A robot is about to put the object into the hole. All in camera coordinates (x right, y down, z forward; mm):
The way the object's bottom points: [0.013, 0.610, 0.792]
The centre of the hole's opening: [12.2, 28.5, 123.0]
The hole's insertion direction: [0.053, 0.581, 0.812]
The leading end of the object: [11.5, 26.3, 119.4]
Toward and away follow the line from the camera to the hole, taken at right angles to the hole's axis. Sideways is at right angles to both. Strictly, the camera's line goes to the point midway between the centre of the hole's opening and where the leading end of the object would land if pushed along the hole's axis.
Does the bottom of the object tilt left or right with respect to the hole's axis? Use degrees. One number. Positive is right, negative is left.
-2

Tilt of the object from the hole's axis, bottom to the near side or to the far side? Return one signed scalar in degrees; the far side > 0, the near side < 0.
-2

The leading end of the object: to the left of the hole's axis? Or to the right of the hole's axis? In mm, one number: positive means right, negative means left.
0

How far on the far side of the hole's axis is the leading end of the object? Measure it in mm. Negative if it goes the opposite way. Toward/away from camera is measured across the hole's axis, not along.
0
